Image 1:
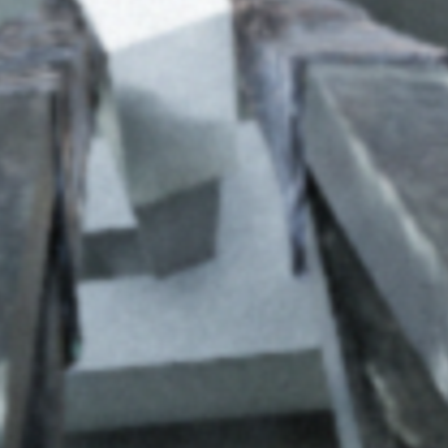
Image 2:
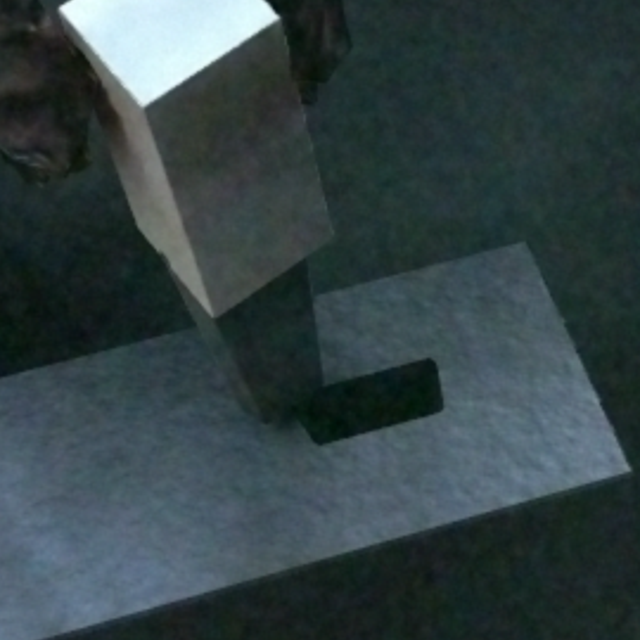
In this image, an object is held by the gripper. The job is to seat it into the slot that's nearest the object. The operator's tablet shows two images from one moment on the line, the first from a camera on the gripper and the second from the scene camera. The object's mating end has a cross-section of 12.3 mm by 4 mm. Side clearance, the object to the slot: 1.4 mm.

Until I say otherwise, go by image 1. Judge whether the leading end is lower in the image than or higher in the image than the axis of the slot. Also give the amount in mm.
Lower, 2 mm
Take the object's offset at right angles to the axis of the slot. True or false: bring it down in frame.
False
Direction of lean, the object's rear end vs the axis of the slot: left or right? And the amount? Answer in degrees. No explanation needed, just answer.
Right, 7°
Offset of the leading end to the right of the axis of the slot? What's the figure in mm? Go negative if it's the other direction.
8
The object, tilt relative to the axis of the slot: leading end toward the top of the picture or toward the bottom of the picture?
Down
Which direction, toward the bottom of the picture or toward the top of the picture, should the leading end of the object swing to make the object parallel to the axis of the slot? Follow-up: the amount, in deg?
Up, 8°
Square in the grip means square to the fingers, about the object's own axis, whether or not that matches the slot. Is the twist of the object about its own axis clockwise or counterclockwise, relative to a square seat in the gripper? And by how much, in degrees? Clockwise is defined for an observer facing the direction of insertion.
Counterclockwise, 16°
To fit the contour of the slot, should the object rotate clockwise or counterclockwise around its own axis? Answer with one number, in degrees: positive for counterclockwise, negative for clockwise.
-18
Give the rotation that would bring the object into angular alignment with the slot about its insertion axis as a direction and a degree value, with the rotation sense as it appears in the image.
clockwise 18 deg
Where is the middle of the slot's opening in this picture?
(124, 252)
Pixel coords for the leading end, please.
(181, 257)
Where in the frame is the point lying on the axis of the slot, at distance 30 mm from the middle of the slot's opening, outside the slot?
(71, 186)
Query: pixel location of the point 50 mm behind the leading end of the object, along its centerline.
(157, 64)
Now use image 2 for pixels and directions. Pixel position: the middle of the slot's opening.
(370, 402)
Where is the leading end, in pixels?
(286, 395)
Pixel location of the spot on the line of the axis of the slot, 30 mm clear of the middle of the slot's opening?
(362, 204)
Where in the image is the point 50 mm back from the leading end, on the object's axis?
(202, 123)
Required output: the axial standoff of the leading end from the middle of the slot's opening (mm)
2 mm
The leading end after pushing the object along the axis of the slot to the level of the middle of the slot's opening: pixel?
(287, 408)
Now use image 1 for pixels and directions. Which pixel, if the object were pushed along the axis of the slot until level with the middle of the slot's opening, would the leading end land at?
(184, 261)
